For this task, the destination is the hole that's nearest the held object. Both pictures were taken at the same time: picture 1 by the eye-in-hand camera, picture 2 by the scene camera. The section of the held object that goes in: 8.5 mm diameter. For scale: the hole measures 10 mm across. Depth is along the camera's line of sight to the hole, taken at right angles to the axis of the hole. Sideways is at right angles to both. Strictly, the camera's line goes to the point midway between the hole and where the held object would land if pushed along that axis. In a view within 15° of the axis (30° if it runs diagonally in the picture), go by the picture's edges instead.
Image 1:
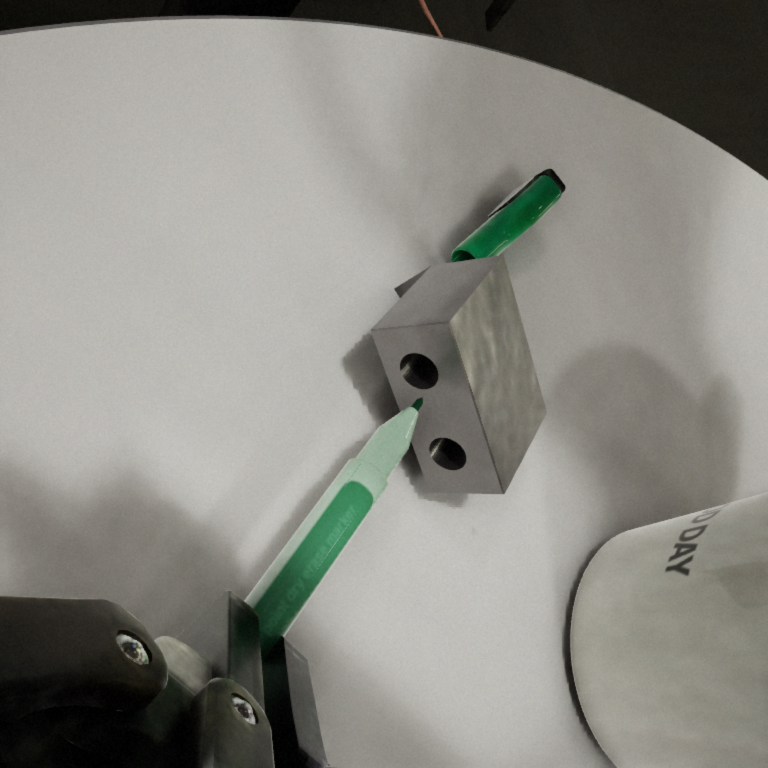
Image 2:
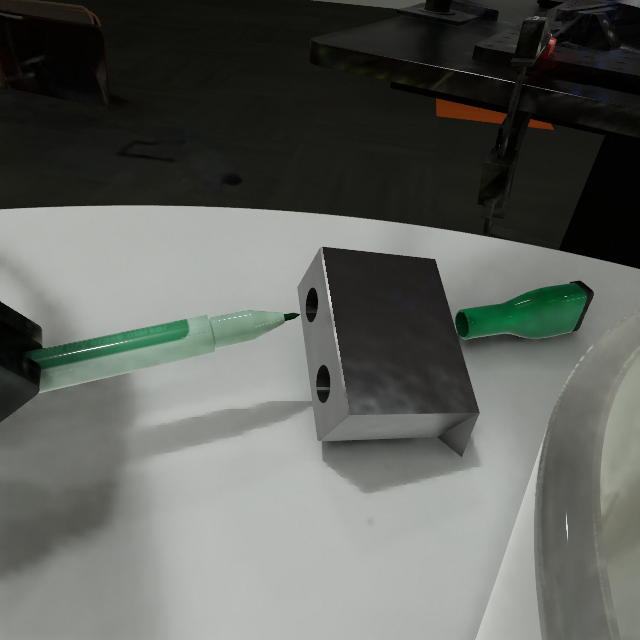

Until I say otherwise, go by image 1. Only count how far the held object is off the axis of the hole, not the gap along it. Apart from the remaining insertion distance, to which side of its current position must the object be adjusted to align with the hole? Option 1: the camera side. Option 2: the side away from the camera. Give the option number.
1
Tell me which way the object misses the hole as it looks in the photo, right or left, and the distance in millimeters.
Right, 4.4 millimeters
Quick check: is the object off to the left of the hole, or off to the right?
It's off to the right.
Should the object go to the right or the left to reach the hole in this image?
The left
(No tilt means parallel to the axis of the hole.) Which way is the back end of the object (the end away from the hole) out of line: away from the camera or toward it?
Away from the camera
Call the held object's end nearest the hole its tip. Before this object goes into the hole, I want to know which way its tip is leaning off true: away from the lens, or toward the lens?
Toward the lens
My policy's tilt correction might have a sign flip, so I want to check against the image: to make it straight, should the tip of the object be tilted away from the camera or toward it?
The tip should be tilted away from the camera.
